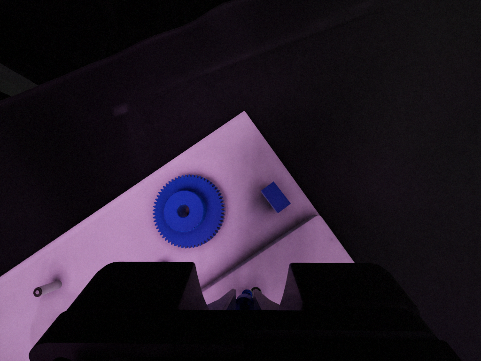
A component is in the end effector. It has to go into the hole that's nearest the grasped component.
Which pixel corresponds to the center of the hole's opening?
[255, 293]

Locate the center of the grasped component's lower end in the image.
[247, 295]

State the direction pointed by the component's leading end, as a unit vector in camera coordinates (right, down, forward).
[0.10, 0.22, 0.97]

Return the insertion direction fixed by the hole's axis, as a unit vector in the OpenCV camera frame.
[0.10, 0.13, 0.99]

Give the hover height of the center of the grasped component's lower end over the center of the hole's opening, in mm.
7 mm

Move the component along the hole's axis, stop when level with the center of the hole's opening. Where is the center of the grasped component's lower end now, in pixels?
[247, 291]

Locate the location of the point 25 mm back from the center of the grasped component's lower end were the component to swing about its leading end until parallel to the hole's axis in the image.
[244, 310]

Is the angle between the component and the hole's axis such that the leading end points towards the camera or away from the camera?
away

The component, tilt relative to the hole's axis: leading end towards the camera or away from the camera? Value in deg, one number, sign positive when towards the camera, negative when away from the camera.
-5.4

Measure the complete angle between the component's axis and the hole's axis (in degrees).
5.5 degrees
